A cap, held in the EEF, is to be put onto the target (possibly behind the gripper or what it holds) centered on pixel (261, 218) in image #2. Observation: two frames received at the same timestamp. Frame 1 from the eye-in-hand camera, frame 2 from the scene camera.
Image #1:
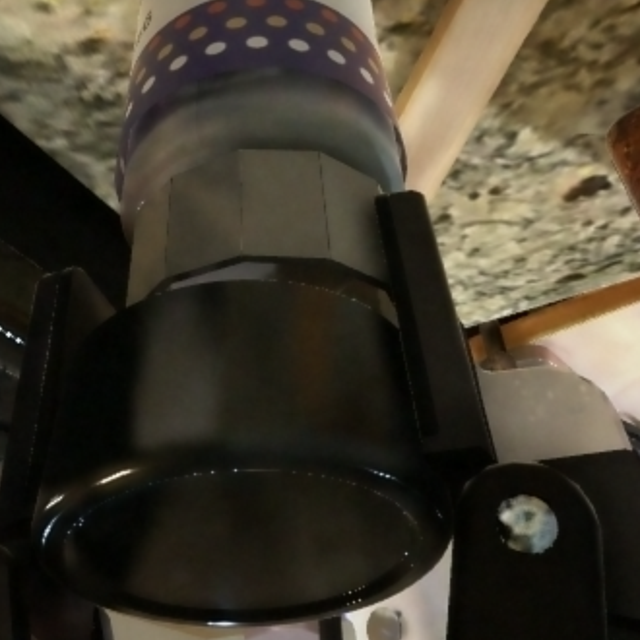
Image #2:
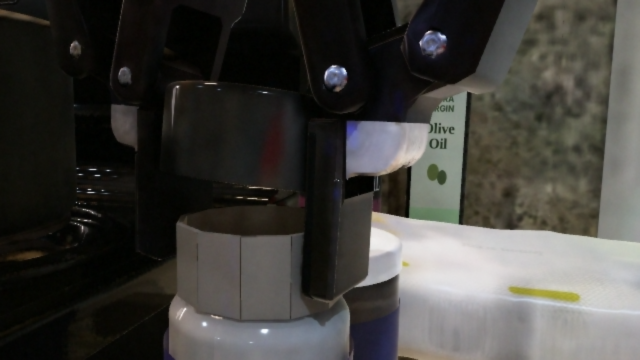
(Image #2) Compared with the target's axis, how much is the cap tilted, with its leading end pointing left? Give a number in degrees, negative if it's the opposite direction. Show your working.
Leading end at (255, 184)
20 mm back along its center line: (263, 101)
If it were straight, that would be at (255, 100)
The difference has a component of 7.6 px right
At about 4.23 px/mm, that's 7.6 / 4.23 = 1.8 mm
Its rear end leans asin(1.8 / 20) = 5° that way, so its leading end points left
Answer: 5

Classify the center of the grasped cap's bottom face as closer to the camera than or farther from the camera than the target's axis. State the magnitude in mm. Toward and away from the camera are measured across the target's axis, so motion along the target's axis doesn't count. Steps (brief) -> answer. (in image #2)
Image #2: leading end at (255, 184), target at (261, 218)
Image #1: leading end at (246, 393), target at (269, 342)
Let g be the gap along the axis, d the offset away from image #2's camera, and s the offset to the right in image #2
s ≈ -1.6 mm
In image #2 it looks 8.1 mm out along the axis: 0.98 g + 0.2 d = 8.1
In image #1 it looks -3.2 mm across the axis (right is positive): -0.77 d + 0.64 s = -3.2
Solving: g = 7.7 mm, d = 2.8 mm
Answer: Farther, 2.8 mm

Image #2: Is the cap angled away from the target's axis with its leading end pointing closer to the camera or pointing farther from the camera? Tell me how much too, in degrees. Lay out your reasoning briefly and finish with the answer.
If it were straight, the cap would be seen about 82° from end-on
It's seen about 88° from end-on
Its rear end leans 88 - 82 = 6° farther from the camera, so its leading end points closer to the camera
Answer: Closer, 6°
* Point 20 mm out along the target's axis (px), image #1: (274, 489)
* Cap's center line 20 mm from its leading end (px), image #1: (245, 549)
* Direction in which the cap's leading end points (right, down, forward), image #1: [0.01, -0.70, 0.72]
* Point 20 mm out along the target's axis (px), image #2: (262, 133)
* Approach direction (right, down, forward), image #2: [-0.02, 0.99, 0.12]
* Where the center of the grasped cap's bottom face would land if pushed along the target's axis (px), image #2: (255, 216)
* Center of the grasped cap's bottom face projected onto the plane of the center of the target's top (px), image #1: (245, 341)
